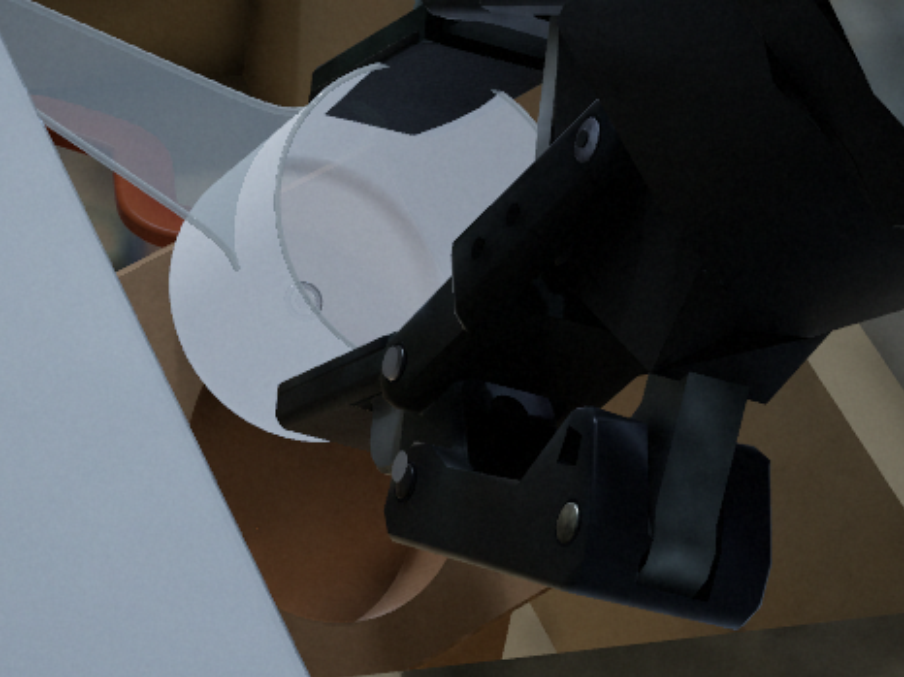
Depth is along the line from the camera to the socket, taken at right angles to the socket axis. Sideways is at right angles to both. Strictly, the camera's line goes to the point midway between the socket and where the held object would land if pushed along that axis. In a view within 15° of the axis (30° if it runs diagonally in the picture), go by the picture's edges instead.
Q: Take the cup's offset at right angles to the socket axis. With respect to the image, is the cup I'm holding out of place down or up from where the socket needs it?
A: up
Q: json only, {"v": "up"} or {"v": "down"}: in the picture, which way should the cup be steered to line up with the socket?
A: {"v": "down"}
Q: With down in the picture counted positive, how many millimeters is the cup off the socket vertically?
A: -25 mm
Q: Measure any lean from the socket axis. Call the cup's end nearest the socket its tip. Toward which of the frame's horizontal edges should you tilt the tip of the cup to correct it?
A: Toward the top edge
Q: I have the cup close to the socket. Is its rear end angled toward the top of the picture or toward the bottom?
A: Top
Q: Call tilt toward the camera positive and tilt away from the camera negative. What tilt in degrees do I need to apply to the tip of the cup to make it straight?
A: +3°
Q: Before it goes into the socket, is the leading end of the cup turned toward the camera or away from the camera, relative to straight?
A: away
